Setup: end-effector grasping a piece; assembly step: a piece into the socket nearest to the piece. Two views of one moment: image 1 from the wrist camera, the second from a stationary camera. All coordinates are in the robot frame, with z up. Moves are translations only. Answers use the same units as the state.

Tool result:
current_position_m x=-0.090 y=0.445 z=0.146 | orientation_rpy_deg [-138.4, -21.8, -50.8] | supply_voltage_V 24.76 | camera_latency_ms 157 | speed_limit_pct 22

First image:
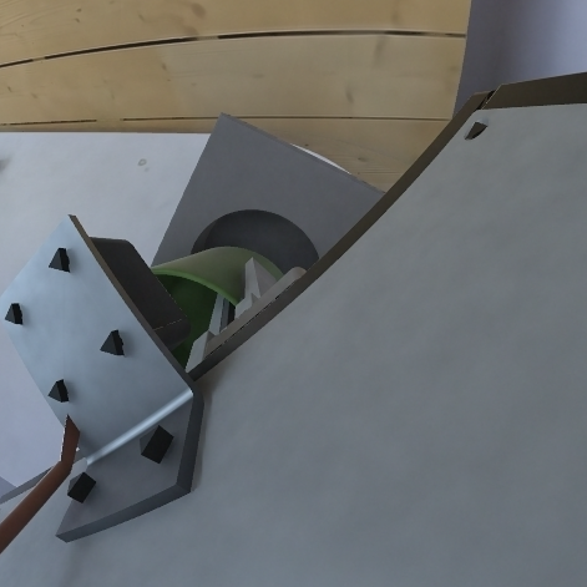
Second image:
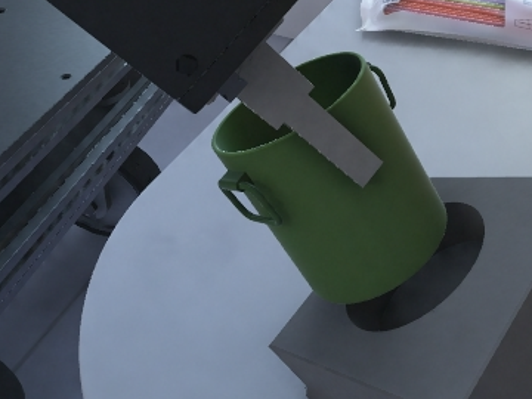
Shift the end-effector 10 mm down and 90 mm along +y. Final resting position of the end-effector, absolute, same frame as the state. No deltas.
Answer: x=-0.090 y=0.535 z=0.136
